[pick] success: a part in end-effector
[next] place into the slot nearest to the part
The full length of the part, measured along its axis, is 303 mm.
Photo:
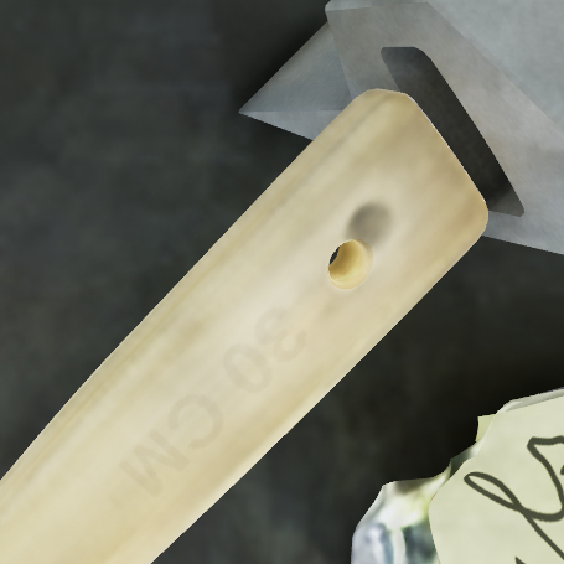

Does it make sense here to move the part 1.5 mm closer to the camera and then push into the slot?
Not yet. That move goes the wrong way. Tilt the part's back end 4.4° closer to the camera, pivoting on its leading end. Shift the part 1.5 mm farther from the camera. Then slide it straight in.
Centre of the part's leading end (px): [439, 146]
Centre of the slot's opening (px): [453, 134]
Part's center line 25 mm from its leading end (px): [302, 285]
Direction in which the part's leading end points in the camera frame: [0.70, -0.71, -0.11]
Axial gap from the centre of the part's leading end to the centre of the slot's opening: 3.1 mm
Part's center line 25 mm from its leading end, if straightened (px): [303, 282]
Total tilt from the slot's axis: 4.5°
